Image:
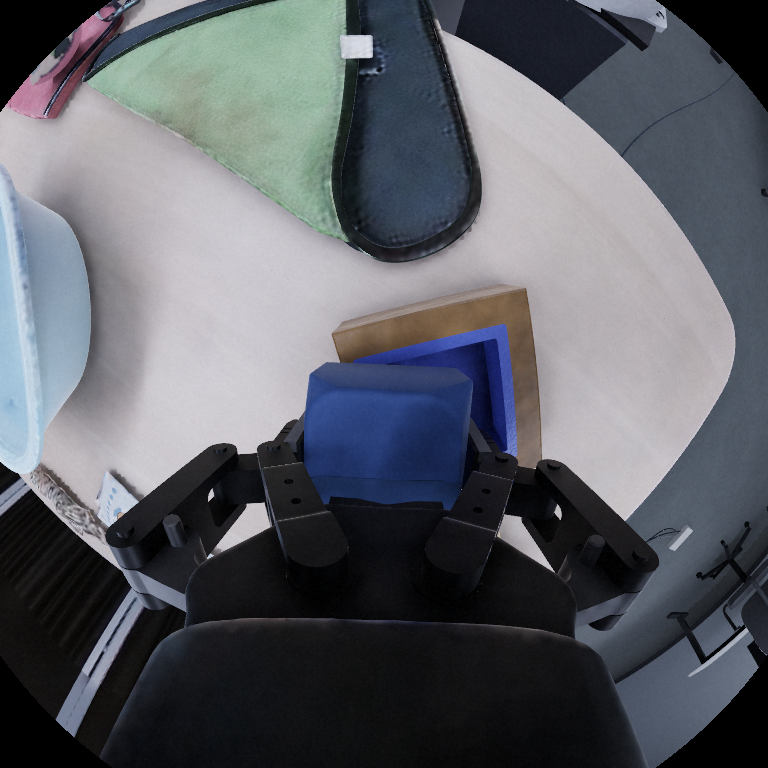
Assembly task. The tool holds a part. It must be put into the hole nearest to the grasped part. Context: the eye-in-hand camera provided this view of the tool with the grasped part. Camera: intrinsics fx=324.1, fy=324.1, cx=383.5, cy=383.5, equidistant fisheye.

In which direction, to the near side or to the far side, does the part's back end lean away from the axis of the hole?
near side
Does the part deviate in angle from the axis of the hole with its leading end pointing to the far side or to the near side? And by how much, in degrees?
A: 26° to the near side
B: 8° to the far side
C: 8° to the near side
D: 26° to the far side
B
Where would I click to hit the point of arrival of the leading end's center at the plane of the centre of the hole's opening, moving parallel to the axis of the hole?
(388, 422)
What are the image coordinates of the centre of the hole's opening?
(445, 413)
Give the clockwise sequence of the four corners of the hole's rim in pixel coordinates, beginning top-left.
(367, 368), (496, 338), (510, 451), (399, 477)
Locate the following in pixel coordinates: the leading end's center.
(388, 429)
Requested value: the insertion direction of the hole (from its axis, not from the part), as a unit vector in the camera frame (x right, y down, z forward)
[0.03, -0.34, 0.94]
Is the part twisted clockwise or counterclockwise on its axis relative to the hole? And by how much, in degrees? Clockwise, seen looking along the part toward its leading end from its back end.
clockwise, 17°
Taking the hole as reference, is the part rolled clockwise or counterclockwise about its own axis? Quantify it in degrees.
clockwise, 17°
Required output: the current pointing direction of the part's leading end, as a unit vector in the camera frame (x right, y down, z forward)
[0.02, -0.20, 0.98]
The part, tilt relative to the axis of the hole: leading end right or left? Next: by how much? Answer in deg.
left, 2°
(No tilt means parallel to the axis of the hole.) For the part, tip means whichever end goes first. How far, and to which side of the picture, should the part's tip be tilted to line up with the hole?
2° to the right
